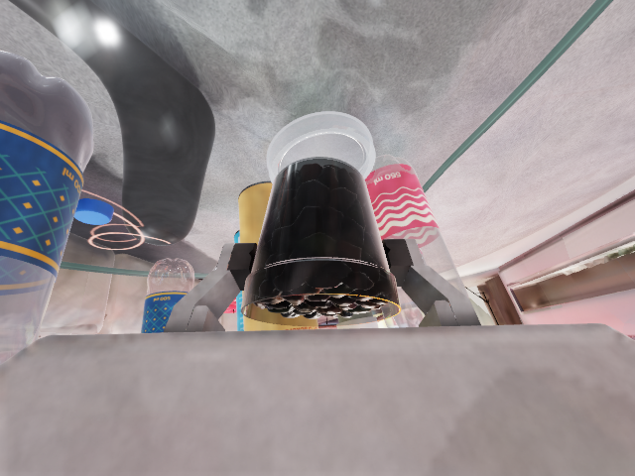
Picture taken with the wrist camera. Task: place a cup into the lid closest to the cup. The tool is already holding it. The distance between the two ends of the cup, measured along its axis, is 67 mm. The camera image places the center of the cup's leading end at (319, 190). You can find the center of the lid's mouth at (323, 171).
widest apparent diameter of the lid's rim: 94 px
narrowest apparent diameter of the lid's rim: 62 px
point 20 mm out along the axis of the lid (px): (329, 197)
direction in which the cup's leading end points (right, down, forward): [-0.01, -0.88, 0.47]
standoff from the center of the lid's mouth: 24.1 mm
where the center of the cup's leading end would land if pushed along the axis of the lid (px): (312, 157)
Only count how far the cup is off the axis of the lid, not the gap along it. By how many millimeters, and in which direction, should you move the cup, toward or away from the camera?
14.8 mm away from the camera
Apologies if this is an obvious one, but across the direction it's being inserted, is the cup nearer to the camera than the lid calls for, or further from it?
nearer
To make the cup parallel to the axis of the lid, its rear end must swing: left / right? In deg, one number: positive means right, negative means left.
8.9
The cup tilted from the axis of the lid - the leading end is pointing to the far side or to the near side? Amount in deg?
4.3° to the far side
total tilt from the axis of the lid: 9.9°
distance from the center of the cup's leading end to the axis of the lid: 15.5 mm
